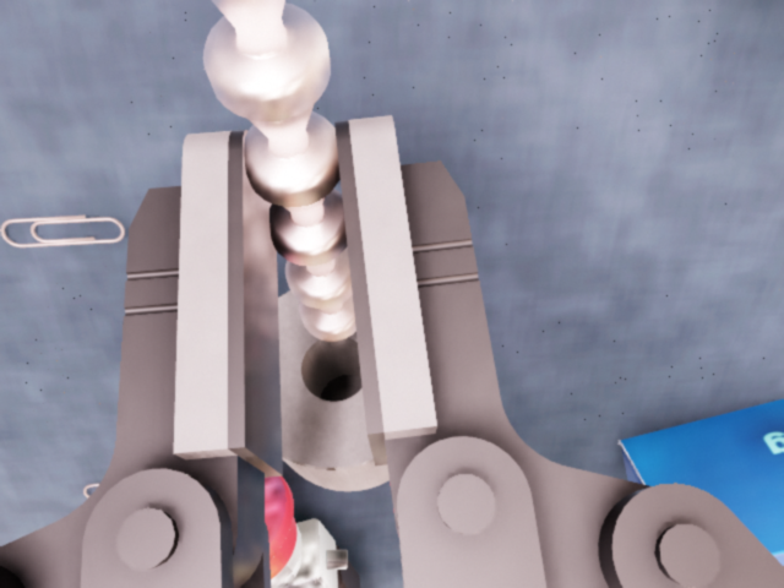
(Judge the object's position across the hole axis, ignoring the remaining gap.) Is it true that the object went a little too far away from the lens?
Yes

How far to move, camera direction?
2.4 mm toward the camera.

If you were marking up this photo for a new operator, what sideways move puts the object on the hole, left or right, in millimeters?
Left, 3.0 mm

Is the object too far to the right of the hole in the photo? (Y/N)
Y
